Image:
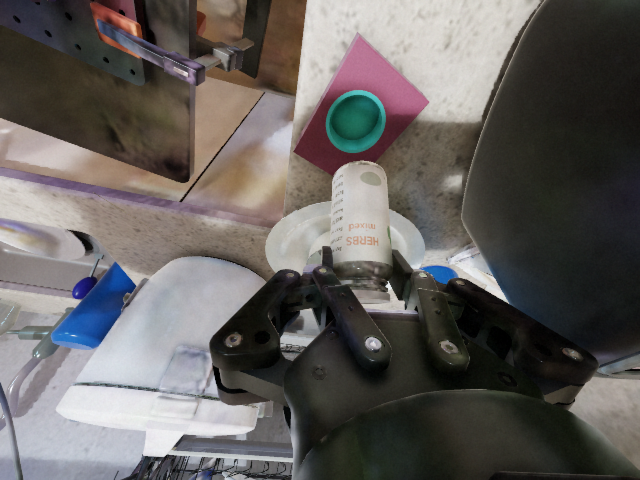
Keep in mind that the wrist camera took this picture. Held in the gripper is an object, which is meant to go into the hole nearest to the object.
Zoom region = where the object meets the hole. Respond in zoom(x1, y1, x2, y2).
zoom(220, 50, 510, 340)
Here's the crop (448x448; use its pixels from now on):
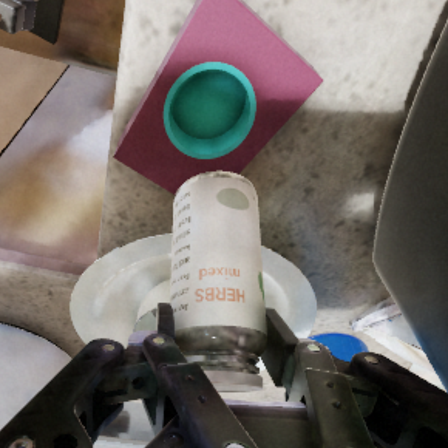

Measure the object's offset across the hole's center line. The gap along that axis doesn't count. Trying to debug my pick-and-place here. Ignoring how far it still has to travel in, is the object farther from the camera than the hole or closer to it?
Farther

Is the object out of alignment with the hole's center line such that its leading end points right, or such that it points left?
right

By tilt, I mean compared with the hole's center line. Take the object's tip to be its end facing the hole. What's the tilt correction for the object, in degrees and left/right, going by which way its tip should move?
3° left

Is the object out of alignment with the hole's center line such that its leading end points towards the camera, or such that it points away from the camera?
towards
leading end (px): x=214, y=196
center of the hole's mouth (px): x=208, y=115
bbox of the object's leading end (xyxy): [176, 169, 254, 217]
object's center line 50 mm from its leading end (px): x=215, y=276
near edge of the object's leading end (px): x=211, y=169
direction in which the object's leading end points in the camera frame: [0.05, -0.93, 0.36]
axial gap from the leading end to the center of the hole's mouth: 39.9 mm
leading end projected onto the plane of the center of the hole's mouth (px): x=211, y=161
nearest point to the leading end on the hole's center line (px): x=211, y=147
